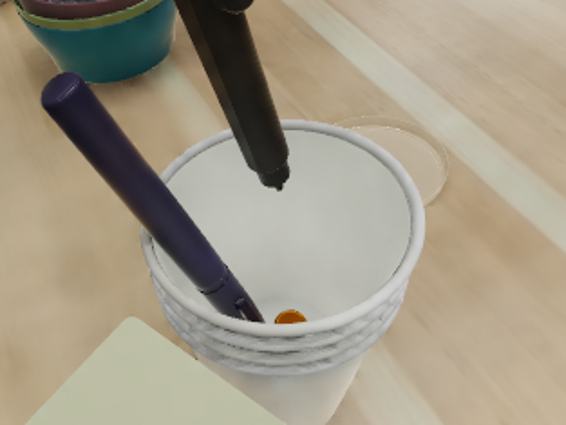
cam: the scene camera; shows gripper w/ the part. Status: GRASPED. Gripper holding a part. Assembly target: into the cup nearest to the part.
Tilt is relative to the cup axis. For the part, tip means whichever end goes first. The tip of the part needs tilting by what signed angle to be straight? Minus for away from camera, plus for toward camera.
+10°

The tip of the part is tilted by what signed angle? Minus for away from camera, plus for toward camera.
-10°

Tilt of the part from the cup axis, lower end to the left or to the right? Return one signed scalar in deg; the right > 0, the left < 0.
12

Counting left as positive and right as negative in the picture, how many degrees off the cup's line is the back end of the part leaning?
12°

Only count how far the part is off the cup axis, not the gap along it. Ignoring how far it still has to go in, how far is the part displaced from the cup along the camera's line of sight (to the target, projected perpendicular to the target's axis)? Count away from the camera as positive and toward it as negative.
+3.7 mm

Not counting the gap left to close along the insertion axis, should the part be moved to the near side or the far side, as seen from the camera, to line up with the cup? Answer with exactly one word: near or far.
near
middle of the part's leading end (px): [280, 189]
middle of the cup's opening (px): [277, 210]
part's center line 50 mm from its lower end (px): [225, 46]
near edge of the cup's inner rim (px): [277, 323]
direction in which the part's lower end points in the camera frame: [0.34, 0.41, 0.85]
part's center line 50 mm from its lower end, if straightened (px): [280, 9]
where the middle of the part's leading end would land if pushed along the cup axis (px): [280, 200]
